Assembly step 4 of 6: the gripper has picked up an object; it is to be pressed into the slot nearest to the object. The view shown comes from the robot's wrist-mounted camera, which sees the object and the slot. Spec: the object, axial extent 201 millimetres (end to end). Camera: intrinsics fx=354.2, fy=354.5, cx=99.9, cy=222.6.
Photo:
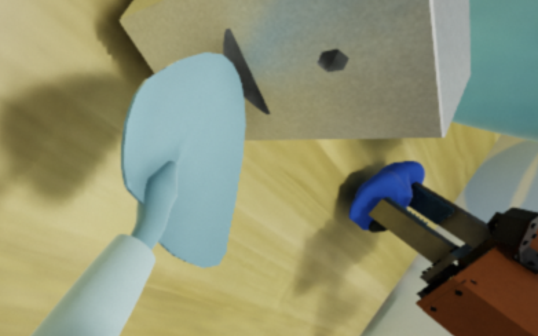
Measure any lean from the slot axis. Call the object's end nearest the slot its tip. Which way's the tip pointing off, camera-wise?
Away from the camera.
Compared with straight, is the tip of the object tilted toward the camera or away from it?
The tip is tilted 17° away from the camera.
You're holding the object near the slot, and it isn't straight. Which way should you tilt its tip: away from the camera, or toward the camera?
toward
